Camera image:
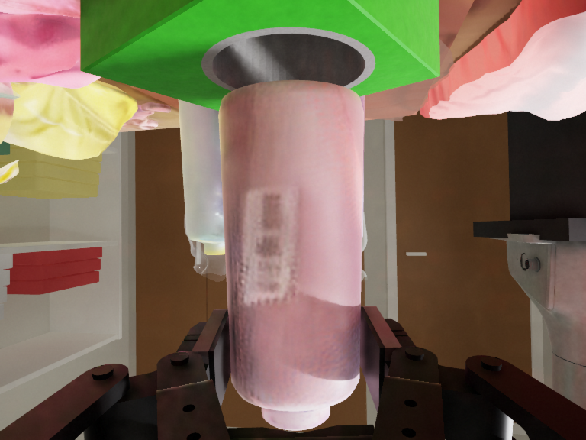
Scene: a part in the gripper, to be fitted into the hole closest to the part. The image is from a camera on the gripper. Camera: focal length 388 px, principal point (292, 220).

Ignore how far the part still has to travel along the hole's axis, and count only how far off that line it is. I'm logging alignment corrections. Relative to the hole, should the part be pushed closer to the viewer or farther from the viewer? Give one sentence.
It should be pushed closer to the viewer.
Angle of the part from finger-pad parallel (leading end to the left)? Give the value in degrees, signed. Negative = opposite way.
0
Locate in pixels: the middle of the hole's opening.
(288, 71)
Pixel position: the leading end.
(290, 101)
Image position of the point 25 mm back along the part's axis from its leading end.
(292, 166)
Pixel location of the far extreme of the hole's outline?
(289, 96)
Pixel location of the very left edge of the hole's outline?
(213, 72)
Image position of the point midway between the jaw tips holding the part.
(295, 336)
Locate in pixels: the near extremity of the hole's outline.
(287, 33)
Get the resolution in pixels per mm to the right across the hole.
2.6
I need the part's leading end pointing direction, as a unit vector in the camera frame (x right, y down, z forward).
[-0.02, -1.00, 0.01]
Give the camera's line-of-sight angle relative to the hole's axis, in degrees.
68
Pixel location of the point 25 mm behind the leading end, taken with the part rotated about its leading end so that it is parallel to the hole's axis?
(291, 166)
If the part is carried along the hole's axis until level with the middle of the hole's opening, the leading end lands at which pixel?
(290, 74)
